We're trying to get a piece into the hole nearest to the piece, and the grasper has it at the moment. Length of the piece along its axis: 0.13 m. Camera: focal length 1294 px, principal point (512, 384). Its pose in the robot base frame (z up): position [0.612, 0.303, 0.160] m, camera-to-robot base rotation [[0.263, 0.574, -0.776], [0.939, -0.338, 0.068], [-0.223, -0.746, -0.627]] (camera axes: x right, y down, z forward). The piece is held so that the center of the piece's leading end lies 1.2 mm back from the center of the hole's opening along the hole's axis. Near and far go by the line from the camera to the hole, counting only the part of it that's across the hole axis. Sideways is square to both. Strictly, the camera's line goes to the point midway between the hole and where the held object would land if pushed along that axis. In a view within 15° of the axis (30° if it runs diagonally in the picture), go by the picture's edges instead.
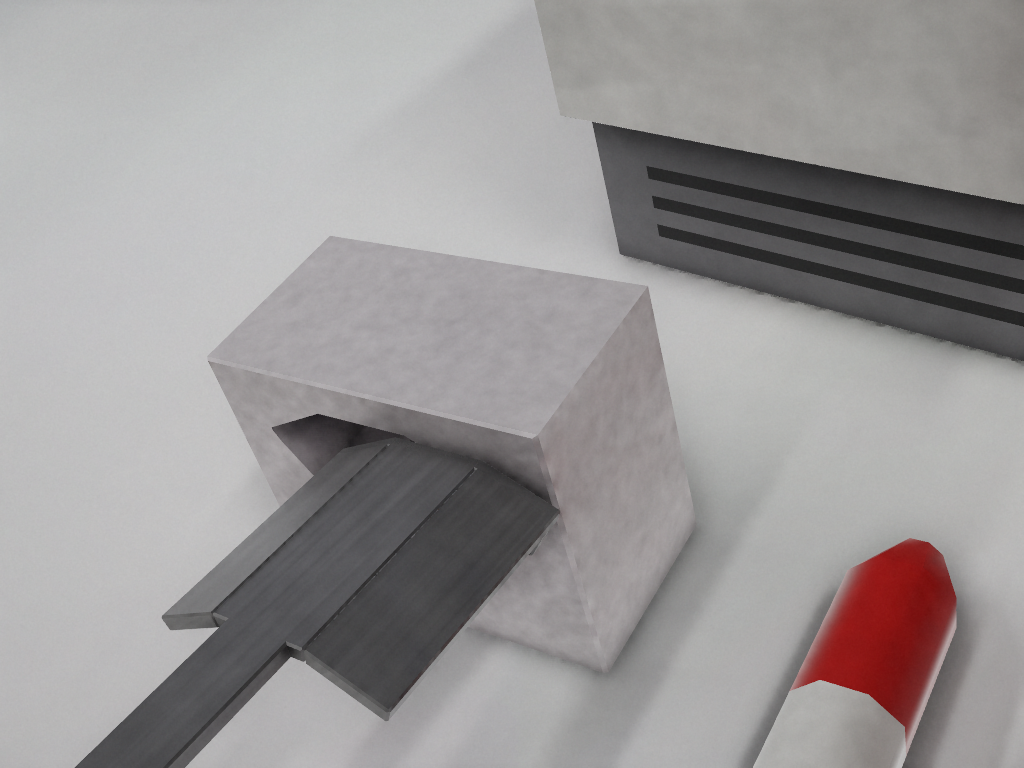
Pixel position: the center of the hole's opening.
(376, 463)

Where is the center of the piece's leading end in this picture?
(448, 485)

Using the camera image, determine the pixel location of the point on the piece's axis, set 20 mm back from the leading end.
(361, 576)

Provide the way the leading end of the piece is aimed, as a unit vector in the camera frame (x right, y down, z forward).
[0.54, -0.54, 0.65]

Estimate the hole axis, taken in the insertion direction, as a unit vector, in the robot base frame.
[-0.69, 0.73, 0.00]

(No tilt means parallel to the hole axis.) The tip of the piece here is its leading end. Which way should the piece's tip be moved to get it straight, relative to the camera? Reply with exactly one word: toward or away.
toward

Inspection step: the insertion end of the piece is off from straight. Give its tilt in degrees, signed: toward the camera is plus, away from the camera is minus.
-5°

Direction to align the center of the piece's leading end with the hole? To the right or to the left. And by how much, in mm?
10.1 mm left

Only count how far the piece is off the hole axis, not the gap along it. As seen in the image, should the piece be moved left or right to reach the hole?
Left

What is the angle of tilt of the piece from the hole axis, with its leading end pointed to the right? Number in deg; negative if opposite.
+5

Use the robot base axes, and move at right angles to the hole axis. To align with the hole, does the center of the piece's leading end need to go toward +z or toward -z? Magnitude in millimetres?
1.2 mm -z

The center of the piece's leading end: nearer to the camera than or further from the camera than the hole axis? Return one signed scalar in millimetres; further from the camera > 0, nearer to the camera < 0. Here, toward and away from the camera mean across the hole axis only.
-10.2

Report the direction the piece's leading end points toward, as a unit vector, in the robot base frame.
[-0.67, 0.73, -0.12]
